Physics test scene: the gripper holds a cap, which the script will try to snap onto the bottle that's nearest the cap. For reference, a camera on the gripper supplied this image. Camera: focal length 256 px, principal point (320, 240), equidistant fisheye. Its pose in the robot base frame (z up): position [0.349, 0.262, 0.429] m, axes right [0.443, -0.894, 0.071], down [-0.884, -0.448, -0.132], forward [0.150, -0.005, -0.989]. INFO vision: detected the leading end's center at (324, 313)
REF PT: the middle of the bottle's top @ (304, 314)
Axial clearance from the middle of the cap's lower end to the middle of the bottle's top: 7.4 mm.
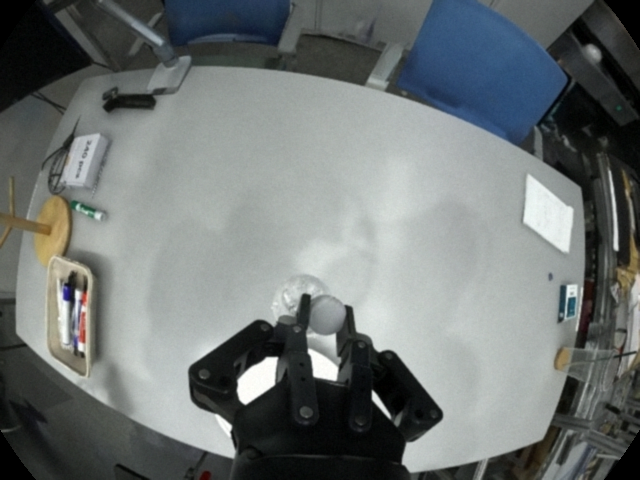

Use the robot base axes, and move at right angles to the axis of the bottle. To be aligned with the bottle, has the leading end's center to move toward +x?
No
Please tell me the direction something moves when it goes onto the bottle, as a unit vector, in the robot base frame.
[0.00, 0.00, -1.00]
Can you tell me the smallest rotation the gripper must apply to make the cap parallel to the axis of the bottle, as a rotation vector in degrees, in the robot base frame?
[-3, -1, 0]
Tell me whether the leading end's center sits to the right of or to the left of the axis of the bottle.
Right
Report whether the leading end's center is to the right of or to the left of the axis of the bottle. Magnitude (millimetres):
Right, 14.9 mm
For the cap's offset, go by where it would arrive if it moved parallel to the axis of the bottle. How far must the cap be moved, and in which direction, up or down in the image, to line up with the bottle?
2.0 mm down
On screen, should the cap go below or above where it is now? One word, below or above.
below
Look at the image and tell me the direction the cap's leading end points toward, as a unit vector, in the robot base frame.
[-0.02, 0.06, -1.00]
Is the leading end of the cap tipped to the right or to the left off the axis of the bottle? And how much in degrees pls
Left, 3.7°
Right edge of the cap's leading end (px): (343, 312)
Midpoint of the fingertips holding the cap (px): (323, 309)
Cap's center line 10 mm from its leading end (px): (326, 315)
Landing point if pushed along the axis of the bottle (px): (323, 312)
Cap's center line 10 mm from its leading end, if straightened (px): (325, 315)
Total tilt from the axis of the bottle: 3.7°
